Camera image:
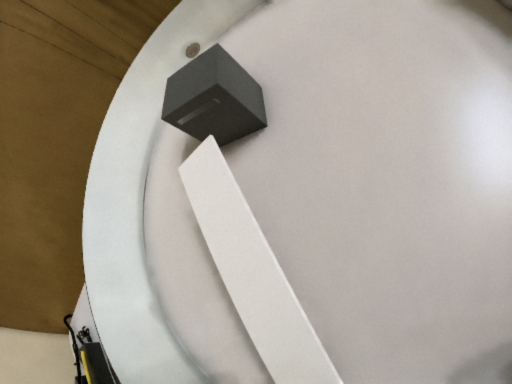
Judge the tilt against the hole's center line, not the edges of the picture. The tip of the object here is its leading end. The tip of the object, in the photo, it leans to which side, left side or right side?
left

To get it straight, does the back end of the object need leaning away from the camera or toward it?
Away from the camera

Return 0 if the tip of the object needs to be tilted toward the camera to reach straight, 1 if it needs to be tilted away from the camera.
0

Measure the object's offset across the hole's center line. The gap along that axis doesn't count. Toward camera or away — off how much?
3 mm toward the camera.

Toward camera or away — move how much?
3 mm away from the camera.
